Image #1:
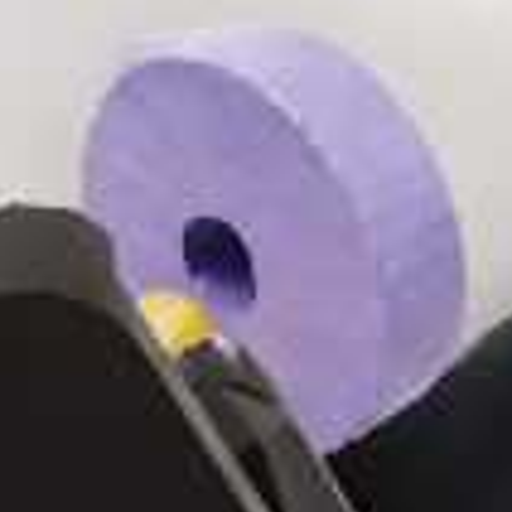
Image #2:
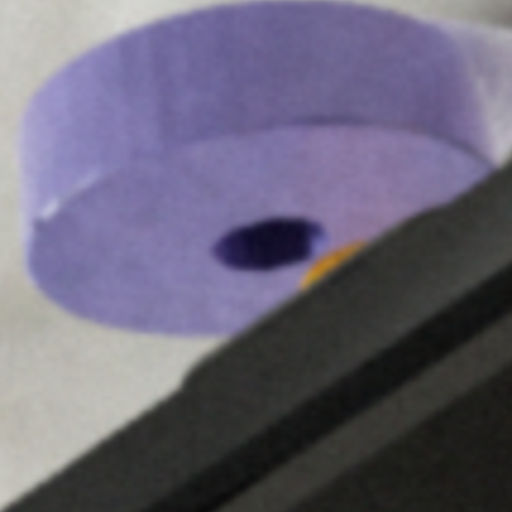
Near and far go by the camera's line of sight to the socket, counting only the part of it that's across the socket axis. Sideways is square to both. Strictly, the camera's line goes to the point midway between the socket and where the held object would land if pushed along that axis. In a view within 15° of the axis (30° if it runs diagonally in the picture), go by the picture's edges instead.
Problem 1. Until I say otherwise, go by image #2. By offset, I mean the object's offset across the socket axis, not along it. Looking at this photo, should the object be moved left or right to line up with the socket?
It should be moved left.
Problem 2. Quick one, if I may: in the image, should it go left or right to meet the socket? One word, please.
left
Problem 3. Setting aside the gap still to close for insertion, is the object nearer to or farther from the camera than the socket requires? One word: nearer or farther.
farther
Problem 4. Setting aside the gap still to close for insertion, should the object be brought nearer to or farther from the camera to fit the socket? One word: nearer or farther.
nearer
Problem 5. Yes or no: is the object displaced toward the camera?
No
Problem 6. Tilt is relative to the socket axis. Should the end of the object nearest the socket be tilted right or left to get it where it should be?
right
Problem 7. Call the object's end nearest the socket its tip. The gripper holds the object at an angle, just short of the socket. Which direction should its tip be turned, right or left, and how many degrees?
Right, 16.0 degrees
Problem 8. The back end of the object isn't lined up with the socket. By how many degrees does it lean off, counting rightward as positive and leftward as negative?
+16.0°
